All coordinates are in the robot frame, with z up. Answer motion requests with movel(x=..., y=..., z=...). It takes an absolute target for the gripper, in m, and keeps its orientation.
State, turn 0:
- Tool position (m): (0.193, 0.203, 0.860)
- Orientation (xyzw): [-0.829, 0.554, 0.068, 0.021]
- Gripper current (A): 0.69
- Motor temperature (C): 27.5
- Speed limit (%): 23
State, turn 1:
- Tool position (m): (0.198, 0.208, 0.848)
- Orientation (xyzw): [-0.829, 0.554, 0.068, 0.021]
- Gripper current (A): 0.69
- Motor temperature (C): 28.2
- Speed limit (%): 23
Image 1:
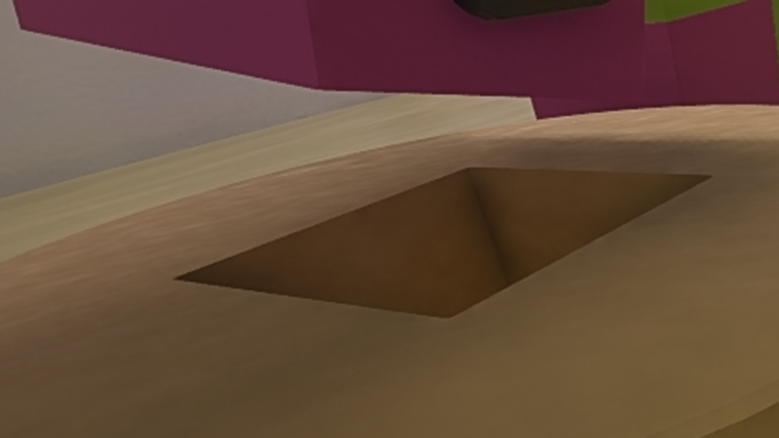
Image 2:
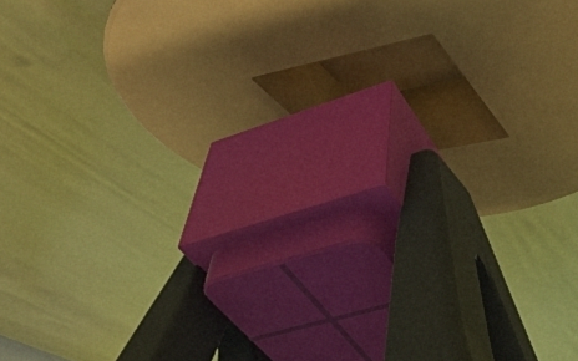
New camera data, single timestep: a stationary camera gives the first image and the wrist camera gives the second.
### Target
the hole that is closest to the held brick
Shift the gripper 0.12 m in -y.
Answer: movel(x=0.198, y=0.088, z=0.848)
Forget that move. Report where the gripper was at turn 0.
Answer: (0.193, 0.203, 0.860)
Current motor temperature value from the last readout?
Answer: 28.2 C
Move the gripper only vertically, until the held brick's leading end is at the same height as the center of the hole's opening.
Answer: movel(x=0.198, y=0.208, z=0.836)
